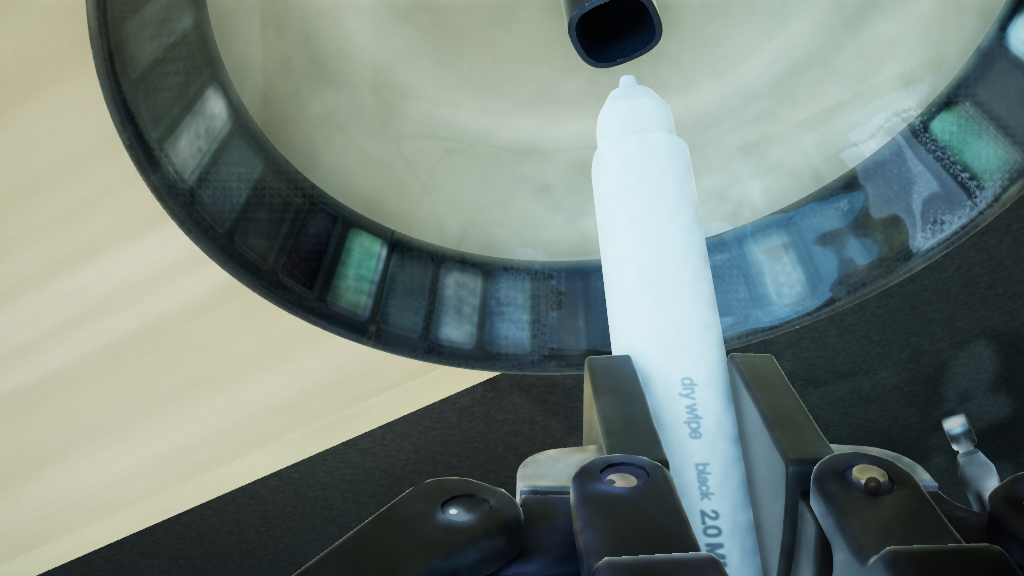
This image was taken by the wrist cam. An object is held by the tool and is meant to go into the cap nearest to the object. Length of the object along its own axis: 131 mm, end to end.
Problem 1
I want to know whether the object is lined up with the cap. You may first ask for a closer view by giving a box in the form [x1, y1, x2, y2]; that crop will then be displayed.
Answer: [470, 0, 770, 300]
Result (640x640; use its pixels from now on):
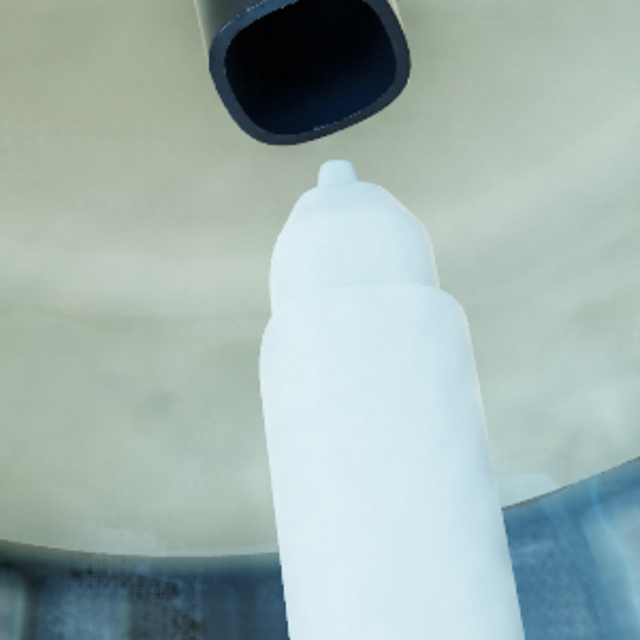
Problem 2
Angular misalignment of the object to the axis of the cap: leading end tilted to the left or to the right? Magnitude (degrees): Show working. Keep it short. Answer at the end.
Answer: Leading end at (335, 168)
50 mm back along its center line: (395, 578)
If it were straight, that would be at (446, 581)
The difference has a component of 47.4 px to the left
At about 12.5 px/mm, that's 47.4 / 12.5 = 3.8 mm
Its tail end leans asin(3.8 / 50) = 4° that way, so its leading end points to the right
Answer: 4 degrees right
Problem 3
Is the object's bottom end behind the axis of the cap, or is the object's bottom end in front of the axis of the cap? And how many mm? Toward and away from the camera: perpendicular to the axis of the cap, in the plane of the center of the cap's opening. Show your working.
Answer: Leading end at (335, 168), cap at (310, 65)
Gap along the axis ≈ 5.3 mm
Pushed straight in, it lands at (325, 131)
Its miss has a component of 67.5 px away from the viewer
Scale that way ≈ 8.1 px/mm
Offset = 67.5 / 8.1 = 8.3 mm
Answer: 8.3 mm behind
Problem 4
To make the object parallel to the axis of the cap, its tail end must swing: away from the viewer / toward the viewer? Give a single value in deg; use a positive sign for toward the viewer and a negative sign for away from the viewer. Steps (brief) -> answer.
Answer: Leading end at (335, 168)
50 mm back along its center line: (395, 578)
If it were straight, that would be at (446, 581)
The difference has a component of 14.3 px toward the viewer
At about 7.39 px/mm, that's 14.3 / 7.39 = 1.9 mm
Its tail end leans asin(1.9 / 50) = 2° that way, so its leading end points away from the viewer
Answer: -2
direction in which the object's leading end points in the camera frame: [-0.03, -0.78, 0.62]
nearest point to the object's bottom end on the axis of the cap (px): (320, 102)
